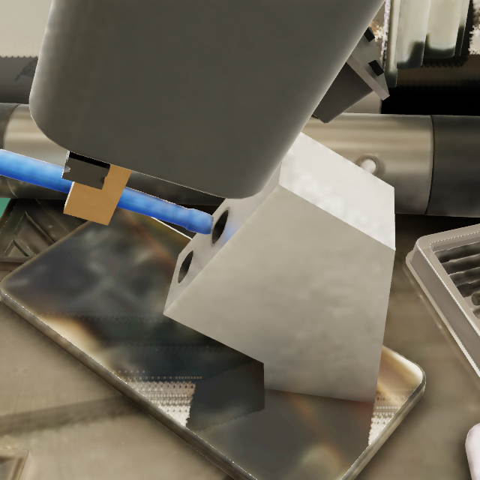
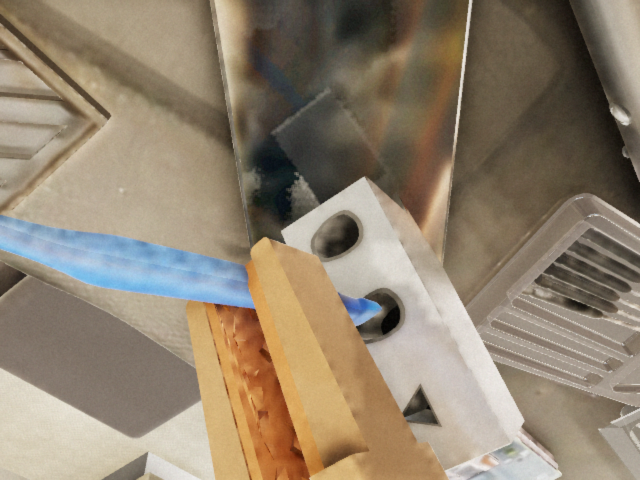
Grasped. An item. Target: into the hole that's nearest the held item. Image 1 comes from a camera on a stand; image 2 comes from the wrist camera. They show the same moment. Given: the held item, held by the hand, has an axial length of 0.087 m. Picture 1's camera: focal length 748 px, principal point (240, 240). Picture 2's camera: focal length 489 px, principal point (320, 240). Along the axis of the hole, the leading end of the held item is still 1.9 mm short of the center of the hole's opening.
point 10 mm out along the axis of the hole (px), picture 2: (359, 313)
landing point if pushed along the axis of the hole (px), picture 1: (218, 228)
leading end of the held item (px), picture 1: (213, 226)
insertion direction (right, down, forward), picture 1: [0.85, 0.45, 0.28]
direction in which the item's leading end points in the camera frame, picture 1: [0.91, 0.27, 0.31]
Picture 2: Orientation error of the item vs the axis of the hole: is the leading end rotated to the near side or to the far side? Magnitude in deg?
11° to the near side
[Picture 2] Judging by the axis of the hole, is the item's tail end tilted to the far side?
yes
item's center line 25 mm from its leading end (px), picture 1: (137, 203)
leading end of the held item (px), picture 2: (370, 315)
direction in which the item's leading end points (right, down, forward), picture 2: [0.60, 0.22, 0.77]
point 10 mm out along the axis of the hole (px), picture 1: (192, 212)
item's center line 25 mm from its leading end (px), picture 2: (305, 302)
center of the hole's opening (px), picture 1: (219, 227)
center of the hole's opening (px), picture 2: (374, 316)
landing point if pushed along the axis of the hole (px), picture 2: (372, 315)
